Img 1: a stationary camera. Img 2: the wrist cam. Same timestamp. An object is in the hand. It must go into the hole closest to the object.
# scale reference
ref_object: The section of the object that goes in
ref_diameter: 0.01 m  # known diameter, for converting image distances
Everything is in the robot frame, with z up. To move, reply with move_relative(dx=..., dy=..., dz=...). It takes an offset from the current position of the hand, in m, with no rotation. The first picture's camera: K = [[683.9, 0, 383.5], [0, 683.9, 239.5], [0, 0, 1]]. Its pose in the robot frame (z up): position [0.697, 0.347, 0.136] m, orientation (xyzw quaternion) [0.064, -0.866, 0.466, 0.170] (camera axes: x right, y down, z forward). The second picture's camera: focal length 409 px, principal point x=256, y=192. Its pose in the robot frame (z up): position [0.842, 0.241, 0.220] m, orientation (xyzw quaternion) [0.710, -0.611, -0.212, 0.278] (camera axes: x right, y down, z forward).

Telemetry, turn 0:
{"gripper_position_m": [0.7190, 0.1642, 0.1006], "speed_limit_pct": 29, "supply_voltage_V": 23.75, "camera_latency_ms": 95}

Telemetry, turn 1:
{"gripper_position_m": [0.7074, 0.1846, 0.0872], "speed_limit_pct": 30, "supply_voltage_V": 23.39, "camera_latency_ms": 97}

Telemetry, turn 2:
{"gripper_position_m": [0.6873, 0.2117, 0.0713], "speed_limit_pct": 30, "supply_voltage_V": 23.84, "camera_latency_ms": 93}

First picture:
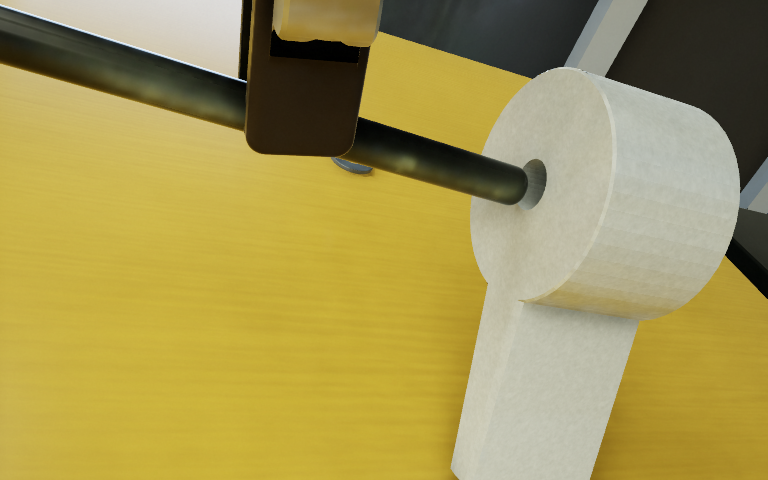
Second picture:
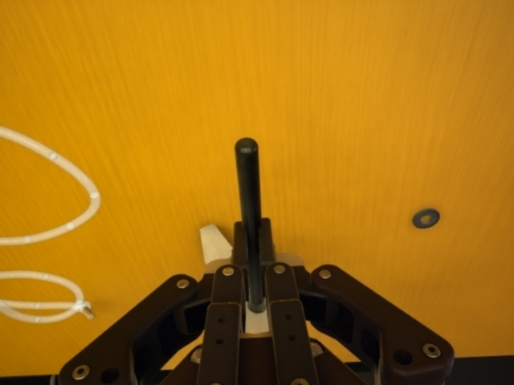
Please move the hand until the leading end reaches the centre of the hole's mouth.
move_relative(dx=-0.0022, dy=-0.0005, dz=0.0016)
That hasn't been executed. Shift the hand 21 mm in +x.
move_relative(dx=0.0210, dy=0.0000, dz=0.0000)
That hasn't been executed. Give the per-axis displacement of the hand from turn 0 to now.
[-0.0317, 0.0475, -0.0293]
